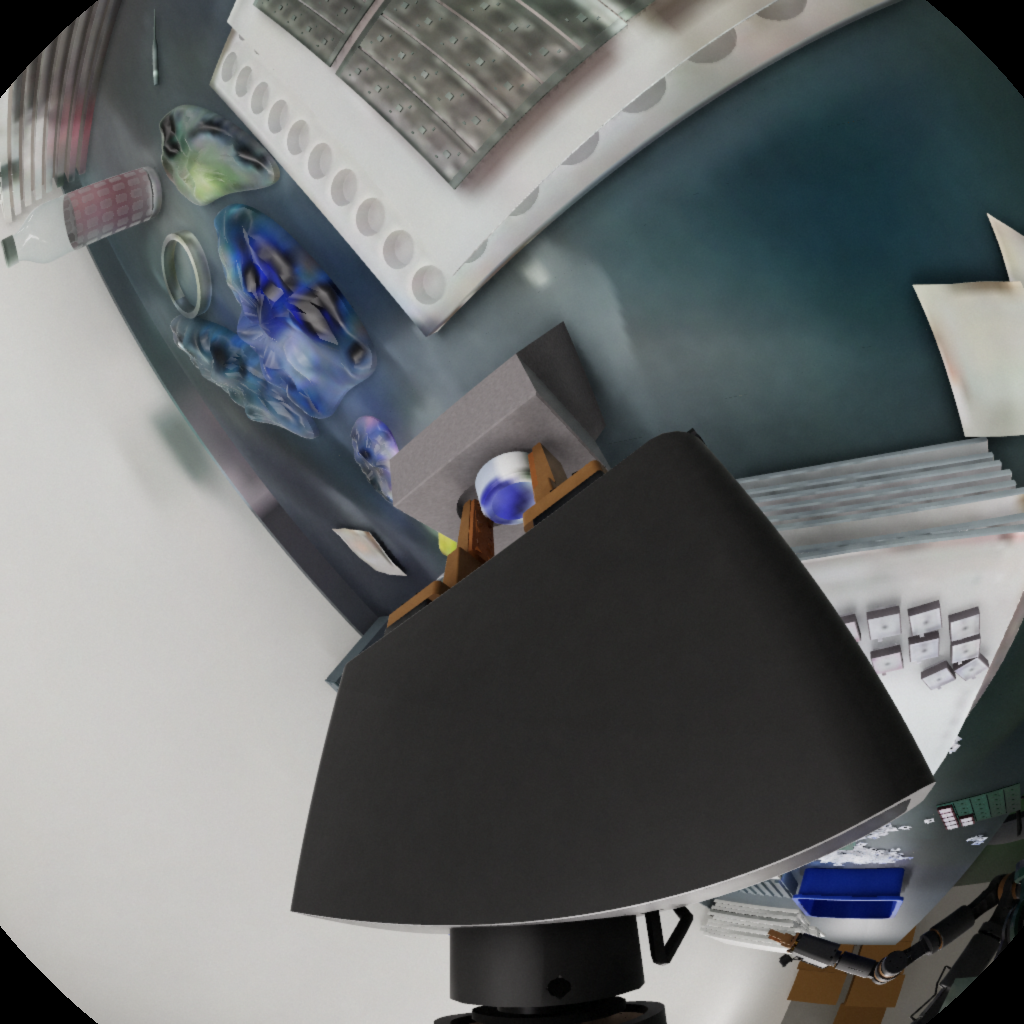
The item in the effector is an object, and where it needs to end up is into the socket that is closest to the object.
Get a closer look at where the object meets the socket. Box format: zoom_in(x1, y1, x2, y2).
zoom_in(410, 390, 600, 580)
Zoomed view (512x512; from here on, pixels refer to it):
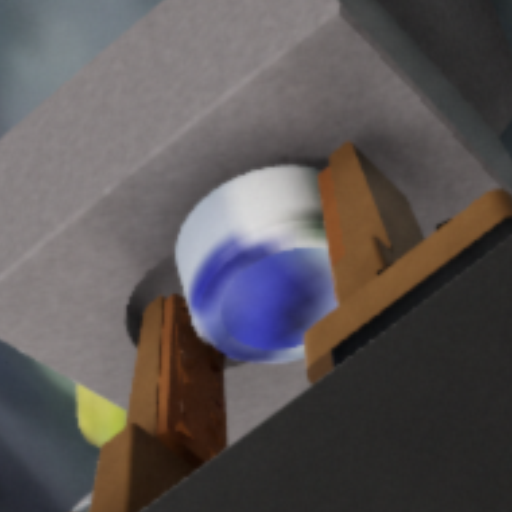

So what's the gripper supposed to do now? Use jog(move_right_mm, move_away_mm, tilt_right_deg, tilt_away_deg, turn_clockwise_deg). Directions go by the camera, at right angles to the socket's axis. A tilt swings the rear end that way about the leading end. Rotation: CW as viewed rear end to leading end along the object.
jog(-11.3, 14.7, 0, 0, 0)
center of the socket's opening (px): (220, 307)
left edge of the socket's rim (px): (129, 336)
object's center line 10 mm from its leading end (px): (286, 284)
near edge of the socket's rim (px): (197, 242)
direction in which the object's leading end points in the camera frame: [-0.24, -0.73, 0.64]
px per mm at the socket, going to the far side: 3.9
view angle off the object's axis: 46°
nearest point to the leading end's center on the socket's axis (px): (223, 319)
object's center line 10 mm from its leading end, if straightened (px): (286, 284)
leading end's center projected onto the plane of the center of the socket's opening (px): (267, 229)
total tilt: 0°
